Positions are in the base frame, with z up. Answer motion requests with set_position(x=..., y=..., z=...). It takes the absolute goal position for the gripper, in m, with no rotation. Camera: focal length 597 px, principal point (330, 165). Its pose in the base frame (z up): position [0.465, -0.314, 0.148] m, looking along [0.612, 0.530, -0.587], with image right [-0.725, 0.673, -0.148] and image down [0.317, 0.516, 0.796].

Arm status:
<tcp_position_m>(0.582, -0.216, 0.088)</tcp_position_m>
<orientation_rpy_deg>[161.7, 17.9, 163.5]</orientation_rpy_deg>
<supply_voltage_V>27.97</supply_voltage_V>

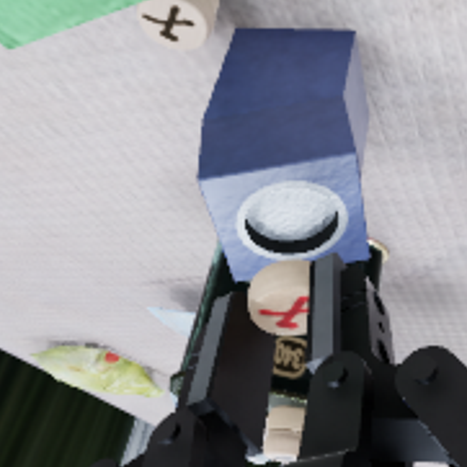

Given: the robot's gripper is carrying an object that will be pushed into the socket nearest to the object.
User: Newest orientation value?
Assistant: [161.7, 17.9, 163.5]

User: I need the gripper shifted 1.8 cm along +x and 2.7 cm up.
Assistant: set_position(x=0.600, y=-0.216, z=0.115)

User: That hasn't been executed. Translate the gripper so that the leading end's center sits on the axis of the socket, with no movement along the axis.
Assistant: set_position(x=0.579, y=-0.218, z=0.087)
